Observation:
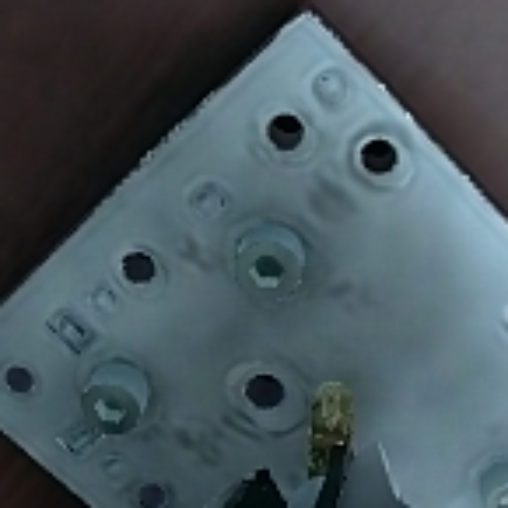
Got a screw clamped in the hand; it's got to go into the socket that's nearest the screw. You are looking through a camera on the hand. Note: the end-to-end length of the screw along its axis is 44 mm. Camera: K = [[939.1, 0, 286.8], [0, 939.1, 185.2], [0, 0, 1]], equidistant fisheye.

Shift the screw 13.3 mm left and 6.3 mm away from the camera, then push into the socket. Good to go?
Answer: Yes. It's already straight, so go ahead.
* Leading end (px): (332, 396)
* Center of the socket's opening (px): (264, 392)
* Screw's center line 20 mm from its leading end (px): (330, 453)
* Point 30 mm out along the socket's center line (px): (249, 477)
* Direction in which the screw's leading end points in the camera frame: [0.05, -0.30, 0.95]
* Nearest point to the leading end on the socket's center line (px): (260, 416)
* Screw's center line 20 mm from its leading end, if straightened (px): (329, 454)
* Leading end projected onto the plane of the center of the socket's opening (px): (333, 373)
